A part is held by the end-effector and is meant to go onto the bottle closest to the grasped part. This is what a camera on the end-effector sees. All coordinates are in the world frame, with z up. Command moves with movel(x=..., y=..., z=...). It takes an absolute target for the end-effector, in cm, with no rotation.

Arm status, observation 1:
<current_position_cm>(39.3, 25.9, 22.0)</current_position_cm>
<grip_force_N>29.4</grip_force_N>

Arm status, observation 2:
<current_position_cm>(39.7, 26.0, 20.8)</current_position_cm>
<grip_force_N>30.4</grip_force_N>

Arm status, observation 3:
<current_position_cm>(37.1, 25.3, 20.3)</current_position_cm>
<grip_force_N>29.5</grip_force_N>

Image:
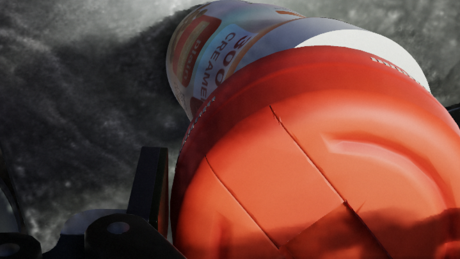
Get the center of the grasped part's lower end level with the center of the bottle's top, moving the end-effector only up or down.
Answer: movel(x=37.1, y=25.3, z=17.0)

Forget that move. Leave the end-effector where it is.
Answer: movel(x=37.1, y=25.3, z=20.3)

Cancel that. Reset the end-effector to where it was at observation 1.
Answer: movel(x=39.3, y=25.9, z=22.0)
